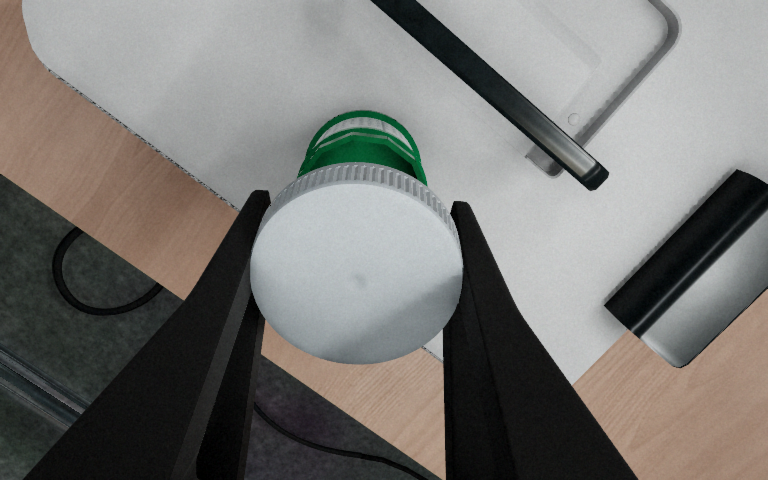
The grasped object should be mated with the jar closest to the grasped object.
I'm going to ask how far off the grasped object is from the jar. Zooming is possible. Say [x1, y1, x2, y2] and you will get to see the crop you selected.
[200, 90, 590, 480]
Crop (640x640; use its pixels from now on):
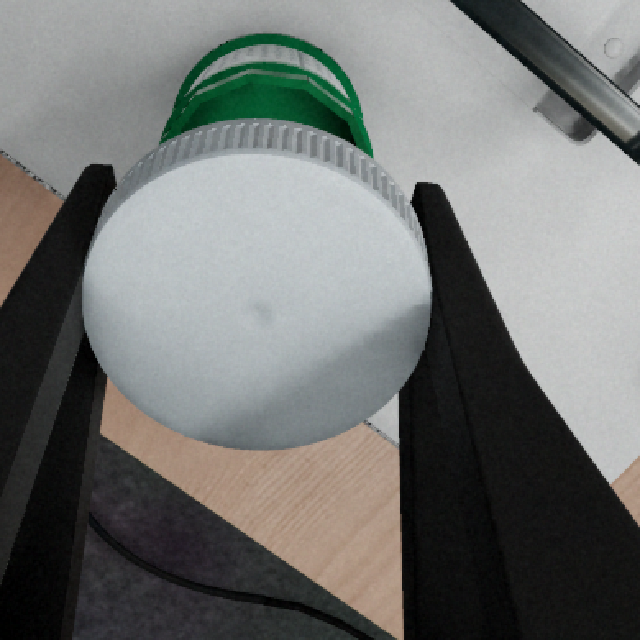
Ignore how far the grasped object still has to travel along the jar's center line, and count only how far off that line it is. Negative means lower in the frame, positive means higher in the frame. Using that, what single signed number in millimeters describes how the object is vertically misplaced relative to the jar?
-2.2 mm
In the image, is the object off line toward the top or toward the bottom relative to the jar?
Toward the bottom
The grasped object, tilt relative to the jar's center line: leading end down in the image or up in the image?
Up
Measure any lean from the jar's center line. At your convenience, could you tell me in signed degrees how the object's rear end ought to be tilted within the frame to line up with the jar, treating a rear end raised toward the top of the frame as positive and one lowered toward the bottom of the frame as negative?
+12°
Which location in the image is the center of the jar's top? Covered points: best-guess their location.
[265, 185]
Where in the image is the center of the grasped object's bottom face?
[259, 275]
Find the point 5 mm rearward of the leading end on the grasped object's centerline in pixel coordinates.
[257, 296]
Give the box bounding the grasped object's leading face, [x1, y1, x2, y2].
[93, 118, 427, 409]
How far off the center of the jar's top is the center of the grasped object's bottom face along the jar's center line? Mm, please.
Can't tell exactly from nearly end-on: about 28 to 46 mm. A side view would settle it.
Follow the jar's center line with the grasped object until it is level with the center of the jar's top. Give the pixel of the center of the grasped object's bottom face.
[263, 198]
